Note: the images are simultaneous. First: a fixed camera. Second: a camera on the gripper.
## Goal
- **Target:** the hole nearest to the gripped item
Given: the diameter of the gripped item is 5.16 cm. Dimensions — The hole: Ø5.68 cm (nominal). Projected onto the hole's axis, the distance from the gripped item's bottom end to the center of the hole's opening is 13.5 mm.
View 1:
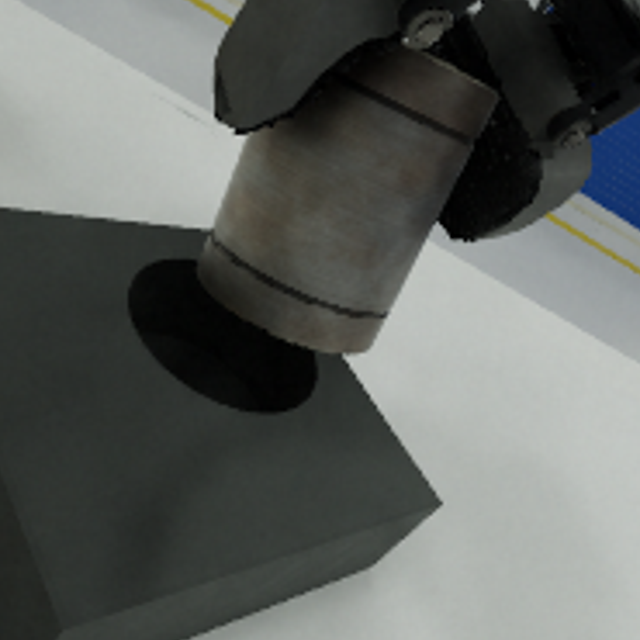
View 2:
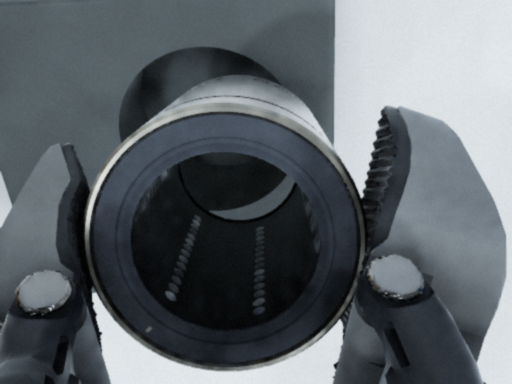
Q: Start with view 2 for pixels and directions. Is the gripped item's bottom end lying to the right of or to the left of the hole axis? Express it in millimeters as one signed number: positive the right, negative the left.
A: 11.0
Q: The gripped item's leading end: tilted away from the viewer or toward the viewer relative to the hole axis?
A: away
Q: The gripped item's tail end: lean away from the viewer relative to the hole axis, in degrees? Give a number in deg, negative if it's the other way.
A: -17
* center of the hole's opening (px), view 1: (228, 331)
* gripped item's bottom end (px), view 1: (286, 305)
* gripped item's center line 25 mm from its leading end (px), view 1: (324, 221)
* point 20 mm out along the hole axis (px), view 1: (263, 278)
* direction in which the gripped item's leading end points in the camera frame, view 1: [-0.41, 0.83, 0.38]
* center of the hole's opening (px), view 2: (208, 135)
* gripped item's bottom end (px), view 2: (239, 163)
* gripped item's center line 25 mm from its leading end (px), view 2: (235, 184)
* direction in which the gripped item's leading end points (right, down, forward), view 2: [0.01, -0.26, 0.96]
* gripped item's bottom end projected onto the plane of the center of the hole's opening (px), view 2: (242, 142)
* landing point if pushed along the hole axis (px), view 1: (262, 338)
